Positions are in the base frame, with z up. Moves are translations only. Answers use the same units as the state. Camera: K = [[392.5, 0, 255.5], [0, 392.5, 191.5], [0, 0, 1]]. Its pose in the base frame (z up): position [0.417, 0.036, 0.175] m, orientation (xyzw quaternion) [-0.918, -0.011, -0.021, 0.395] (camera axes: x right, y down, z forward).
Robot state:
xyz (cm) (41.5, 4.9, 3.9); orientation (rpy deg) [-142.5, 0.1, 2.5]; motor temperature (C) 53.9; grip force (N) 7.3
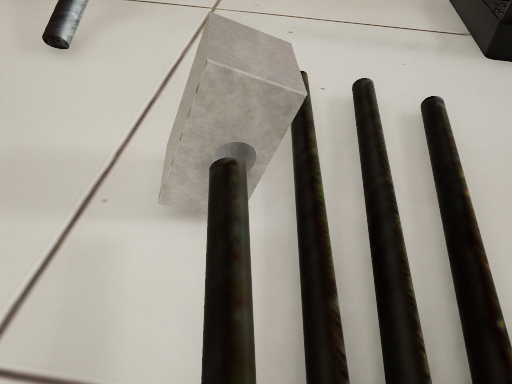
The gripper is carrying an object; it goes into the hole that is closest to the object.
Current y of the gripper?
4.9
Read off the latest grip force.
7.3 N
